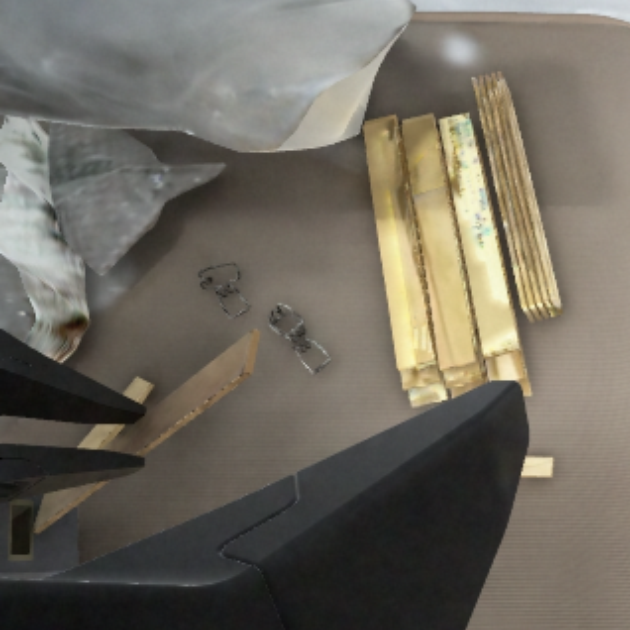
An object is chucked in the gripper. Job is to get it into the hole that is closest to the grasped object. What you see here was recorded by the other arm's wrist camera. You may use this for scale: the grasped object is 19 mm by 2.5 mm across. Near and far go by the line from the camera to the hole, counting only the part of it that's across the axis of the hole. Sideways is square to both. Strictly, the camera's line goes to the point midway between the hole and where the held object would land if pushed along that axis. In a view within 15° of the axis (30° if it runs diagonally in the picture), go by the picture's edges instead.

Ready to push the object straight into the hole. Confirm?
Not yet. Tilt the object's rear end 7° away from the viewer, pivoting on its leading end. Turn it 12° anticlockwise, as seen from its rear end. Shift the object 5 mm toward the viewer. Then push it straight in.
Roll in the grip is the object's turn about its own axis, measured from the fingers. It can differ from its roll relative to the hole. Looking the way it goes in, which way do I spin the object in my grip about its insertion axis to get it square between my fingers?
Counterclockwise
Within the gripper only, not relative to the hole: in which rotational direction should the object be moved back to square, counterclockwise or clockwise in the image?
Counterclockwise
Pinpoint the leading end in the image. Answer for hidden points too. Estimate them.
(42, 512)
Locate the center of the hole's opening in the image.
(21, 529)
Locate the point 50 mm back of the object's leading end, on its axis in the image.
(94, 472)
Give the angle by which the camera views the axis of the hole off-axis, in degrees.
31°
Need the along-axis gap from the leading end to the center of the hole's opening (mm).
10 mm
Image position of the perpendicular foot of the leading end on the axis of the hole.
(33, 521)
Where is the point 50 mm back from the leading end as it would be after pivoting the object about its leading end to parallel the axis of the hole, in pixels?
(108, 465)
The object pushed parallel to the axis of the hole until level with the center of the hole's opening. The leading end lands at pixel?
(29, 521)
